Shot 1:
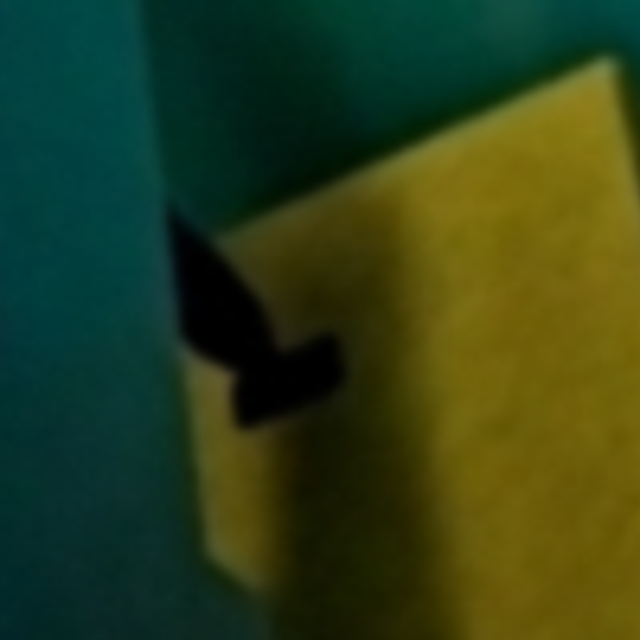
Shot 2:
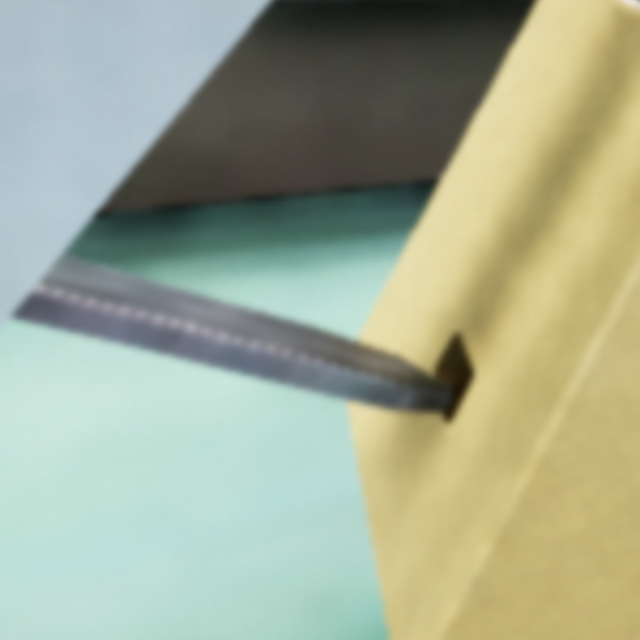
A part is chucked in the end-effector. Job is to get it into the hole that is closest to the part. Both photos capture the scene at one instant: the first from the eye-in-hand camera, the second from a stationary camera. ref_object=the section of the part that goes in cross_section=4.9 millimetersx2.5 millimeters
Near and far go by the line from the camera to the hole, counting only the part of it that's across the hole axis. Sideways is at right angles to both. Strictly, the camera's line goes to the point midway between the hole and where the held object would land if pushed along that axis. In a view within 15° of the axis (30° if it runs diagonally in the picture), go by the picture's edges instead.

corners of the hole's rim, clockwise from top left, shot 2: (456, 326), (476, 376), (447, 429), (430, 375)
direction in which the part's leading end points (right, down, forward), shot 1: [0.57, 0.65, 0.51]
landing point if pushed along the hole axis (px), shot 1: (268, 373)
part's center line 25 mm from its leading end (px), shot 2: (85, 301)
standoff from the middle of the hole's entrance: 0.0 mm
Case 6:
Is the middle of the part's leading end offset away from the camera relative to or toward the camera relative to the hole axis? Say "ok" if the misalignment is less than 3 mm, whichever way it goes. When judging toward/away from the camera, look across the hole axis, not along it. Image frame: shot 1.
ok
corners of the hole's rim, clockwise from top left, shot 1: (229, 377), (337, 329), (345, 388), (235, 436)
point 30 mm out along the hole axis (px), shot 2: (13, 247)
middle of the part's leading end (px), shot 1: (267, 372)
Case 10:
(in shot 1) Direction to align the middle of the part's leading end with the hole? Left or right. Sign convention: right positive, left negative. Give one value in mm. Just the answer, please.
0.4
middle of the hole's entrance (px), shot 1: (286, 382)
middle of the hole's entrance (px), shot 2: (452, 376)
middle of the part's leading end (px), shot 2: (446, 398)
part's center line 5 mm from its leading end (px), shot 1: (220, 318)
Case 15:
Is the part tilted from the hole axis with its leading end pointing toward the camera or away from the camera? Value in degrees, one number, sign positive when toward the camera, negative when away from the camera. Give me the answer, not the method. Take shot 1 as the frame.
1
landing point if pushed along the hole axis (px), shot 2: (447, 398)
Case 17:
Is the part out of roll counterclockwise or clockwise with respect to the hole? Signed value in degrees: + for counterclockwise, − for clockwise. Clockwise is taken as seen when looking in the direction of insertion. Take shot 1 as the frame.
-1
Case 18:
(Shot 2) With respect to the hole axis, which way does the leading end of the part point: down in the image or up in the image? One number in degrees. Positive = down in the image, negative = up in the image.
-1
